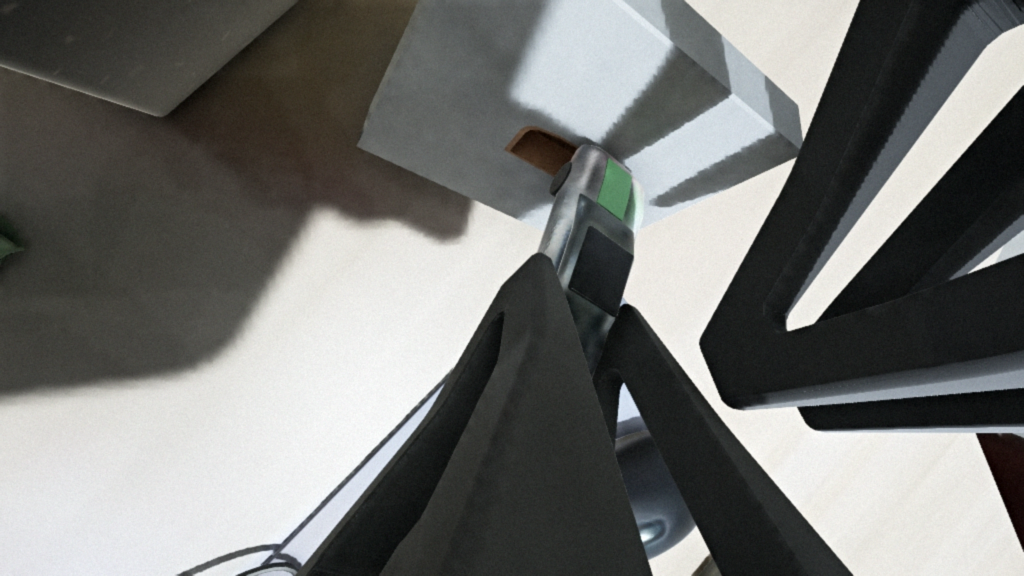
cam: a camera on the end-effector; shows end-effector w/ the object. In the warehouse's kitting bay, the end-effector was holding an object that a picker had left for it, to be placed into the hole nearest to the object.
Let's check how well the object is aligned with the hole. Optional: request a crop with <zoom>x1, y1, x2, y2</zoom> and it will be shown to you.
<zoom>450, 70, 790, 410</zoom>
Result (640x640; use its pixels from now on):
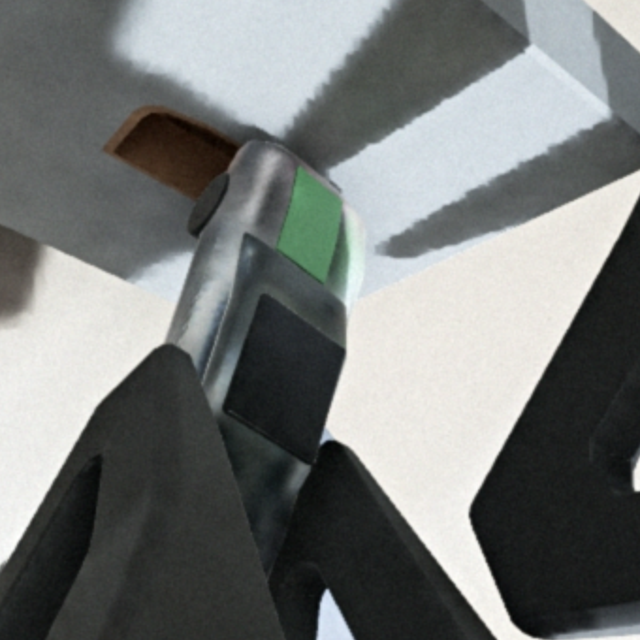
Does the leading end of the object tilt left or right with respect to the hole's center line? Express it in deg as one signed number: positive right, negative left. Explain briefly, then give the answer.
Leading end at [306, 176]
30 mm back along its center line: [244, 363]
If it were straight, that would be at [294, 375]
The difference has a component of 50.9 px left
At about 8.23 px/mm, that's 50.9 / 8.23 = 6.2 mm
Its tail end leans asin(6.2 / 30) = 12° that way, so its leading end points right
Final answer: 12
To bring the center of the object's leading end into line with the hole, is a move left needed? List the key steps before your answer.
Leading end at [306, 176], hole at [208, 169]
Gap along the axis ≈ 1.4 mm
Pushed straight in, it lands at [307, 168]
Its miss has a component of 98.9 px right
Scale that way ≈ 7.27 px/mm
Offset = 98.9 / 7.27 = 13.6 mm
Final answer: yes
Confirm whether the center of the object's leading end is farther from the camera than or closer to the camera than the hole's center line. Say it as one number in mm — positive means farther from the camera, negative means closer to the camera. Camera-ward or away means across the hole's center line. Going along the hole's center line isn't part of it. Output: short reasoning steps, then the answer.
Leading end at [306, 176], hole at [208, 169]
Gap along the axis ≈ 1.4 mm
Pushed straight in, it lands at [307, 168]
Its miss has a component of 5.6 px closer to the camera
Scale that way ≈ 4.71 px/mm
Offset = 5.6 / 4.71 = 1.2 mm
Final answer: -1.2
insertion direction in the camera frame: [0.14, -0.92, 0.37]
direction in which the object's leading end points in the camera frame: [0.34, -0.87, 0.35]
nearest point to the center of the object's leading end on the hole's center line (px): [207, 177]
